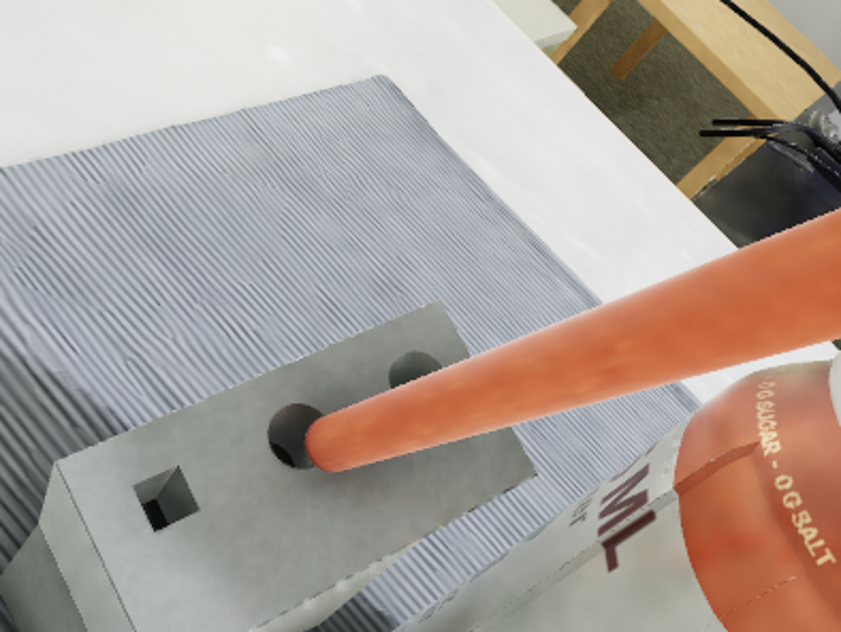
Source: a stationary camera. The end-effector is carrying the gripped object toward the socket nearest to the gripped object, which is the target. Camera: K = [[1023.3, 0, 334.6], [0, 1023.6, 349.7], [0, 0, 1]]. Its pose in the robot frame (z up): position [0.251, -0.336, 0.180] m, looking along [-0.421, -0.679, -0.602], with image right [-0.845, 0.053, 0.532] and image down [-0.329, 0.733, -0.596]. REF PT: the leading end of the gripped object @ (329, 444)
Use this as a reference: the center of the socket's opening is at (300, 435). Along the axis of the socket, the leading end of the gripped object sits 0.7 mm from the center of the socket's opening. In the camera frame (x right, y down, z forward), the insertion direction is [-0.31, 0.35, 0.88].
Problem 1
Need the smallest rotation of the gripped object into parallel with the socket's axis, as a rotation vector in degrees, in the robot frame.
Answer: [7, 5, -4]
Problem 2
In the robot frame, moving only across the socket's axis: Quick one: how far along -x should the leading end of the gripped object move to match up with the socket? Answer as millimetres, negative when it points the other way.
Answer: -4.2
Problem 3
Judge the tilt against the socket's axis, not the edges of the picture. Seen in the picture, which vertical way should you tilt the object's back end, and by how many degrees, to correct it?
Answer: Up, 8.1°
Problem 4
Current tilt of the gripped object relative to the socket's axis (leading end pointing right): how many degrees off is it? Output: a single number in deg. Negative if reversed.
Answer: -4.8
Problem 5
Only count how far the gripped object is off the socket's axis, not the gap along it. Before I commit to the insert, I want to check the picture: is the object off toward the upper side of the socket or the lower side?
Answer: It's off toward the lower side in the picture.
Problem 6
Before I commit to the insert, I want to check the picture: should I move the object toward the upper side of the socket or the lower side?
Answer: Move it toward the upper side in the picture.
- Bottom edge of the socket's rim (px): (300, 469)
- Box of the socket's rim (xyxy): [267, 403, 333, 469]
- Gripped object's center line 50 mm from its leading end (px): (517, 382)
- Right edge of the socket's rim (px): (333, 439)
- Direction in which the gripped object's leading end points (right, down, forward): [-0.38, 0.21, 0.90]
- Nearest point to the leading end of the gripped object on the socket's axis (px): (302, 434)
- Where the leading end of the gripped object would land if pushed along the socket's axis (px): (328, 446)
